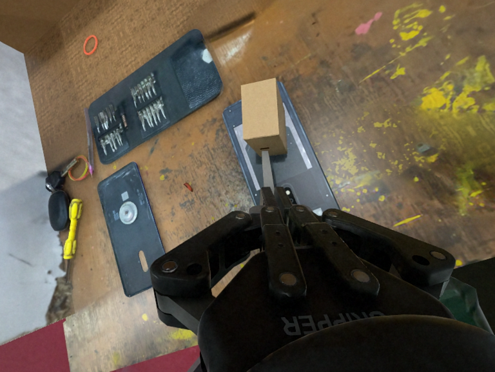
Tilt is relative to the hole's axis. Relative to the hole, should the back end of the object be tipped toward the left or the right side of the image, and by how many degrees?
Toward the left side, 3 degrees

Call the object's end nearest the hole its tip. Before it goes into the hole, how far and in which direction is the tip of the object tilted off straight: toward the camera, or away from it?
23° away from the camera
